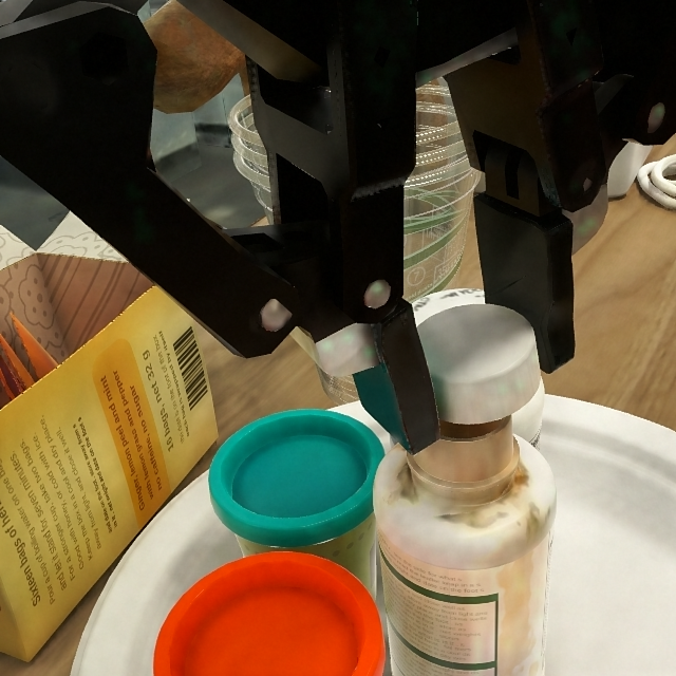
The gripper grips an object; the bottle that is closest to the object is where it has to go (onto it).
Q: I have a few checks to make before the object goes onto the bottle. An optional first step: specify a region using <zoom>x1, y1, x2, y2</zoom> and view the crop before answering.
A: <zoom>360, 290, 620, 550</zoom>
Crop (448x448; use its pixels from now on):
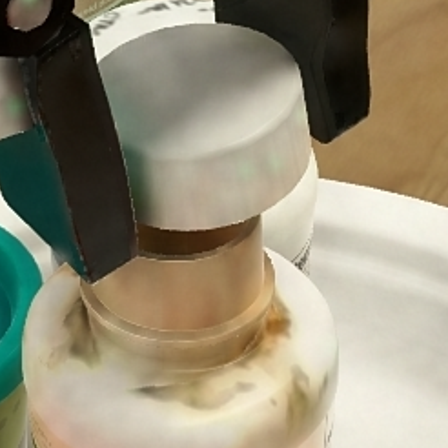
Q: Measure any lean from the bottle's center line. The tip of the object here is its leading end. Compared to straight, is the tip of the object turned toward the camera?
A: No
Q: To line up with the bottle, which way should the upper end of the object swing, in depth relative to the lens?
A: Away from the lens
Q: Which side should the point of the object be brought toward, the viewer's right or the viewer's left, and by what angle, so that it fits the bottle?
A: The viewer's left, 7°
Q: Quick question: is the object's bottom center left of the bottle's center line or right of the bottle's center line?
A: right
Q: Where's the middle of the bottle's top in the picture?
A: (175, 206)
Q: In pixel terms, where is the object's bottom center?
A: (198, 156)
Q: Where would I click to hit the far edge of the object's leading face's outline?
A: (196, 90)
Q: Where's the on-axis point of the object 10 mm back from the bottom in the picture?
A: (188, 93)
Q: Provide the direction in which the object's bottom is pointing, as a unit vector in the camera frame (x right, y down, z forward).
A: [0.22, 0.79, 0.57]
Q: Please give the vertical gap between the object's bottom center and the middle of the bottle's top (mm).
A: 7.8 mm
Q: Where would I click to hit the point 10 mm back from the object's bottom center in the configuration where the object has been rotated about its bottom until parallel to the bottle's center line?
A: (198, 88)
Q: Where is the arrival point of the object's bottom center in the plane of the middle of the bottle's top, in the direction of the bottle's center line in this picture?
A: (198, 207)
